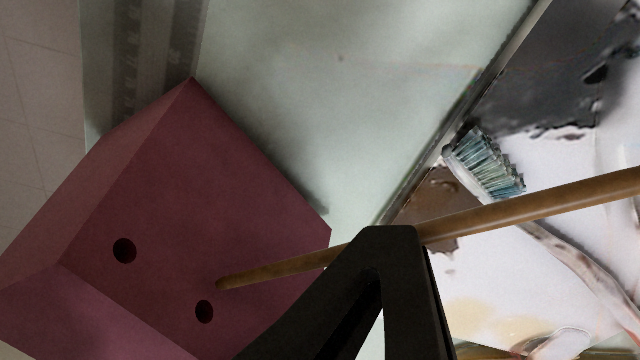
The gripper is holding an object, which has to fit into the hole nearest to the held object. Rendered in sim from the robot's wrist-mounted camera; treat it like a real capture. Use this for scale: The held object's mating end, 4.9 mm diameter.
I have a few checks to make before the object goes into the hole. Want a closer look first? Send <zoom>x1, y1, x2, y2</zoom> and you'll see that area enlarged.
<zoom>160, 230, 290, 360</zoom>
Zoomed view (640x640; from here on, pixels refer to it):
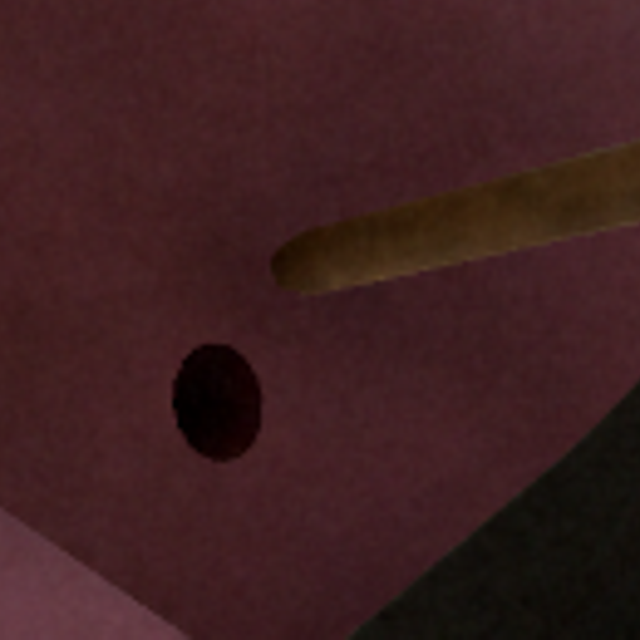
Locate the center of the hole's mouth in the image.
(218, 401)
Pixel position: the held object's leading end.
(284, 268)
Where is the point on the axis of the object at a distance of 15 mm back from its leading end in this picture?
(489, 218)
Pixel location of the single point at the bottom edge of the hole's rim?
(233, 460)
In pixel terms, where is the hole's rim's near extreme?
(174, 416)
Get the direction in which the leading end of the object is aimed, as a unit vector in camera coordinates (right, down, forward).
[-0.89, 0.28, 0.36]
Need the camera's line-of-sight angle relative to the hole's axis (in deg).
43
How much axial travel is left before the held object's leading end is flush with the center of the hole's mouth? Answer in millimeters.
1.7 mm
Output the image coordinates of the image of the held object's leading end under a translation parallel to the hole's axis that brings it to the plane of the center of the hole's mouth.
(264, 275)
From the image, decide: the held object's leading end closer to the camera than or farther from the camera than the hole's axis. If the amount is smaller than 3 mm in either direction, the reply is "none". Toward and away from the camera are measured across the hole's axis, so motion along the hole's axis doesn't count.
Farther
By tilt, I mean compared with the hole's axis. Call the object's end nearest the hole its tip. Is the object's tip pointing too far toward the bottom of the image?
No
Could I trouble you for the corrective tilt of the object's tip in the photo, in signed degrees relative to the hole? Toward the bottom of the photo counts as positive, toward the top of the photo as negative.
+3°
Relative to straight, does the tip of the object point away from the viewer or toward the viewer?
toward
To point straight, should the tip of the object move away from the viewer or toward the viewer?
away
